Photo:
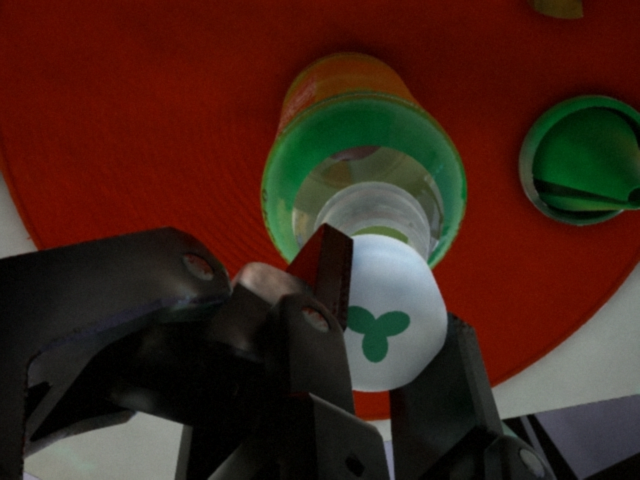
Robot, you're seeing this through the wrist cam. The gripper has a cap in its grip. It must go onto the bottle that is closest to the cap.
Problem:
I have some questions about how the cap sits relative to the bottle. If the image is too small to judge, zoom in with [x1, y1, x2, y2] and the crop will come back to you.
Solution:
[230, 180, 460, 410]
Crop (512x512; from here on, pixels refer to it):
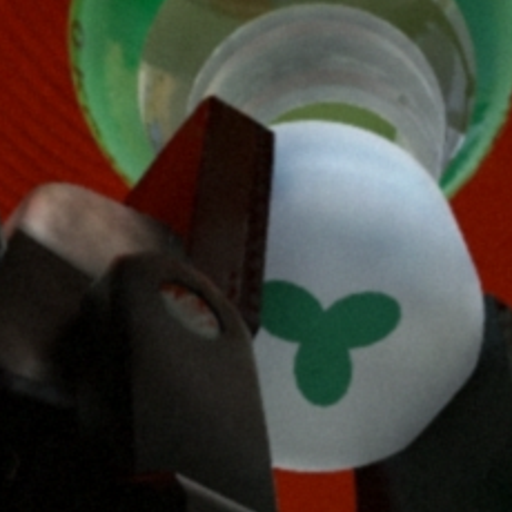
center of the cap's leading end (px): (307, 260)
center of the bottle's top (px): (327, 188)
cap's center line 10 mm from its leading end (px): (315, 303)
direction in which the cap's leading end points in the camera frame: [-0.01, -0.33, 0.95]
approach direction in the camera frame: [0.00, -0.36, 0.93]
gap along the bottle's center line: 21.6 mm
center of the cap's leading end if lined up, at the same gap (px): (344, 271)
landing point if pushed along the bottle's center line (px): (294, 178)
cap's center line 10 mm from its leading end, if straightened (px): (314, 306)

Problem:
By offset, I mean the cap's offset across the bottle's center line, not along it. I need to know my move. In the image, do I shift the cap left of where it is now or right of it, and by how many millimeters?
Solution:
Right of it, 3.5 mm

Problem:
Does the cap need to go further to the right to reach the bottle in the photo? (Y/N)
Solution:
Y

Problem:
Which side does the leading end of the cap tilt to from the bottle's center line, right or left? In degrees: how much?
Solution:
left, 1 degree

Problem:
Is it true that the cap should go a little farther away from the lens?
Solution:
Yes
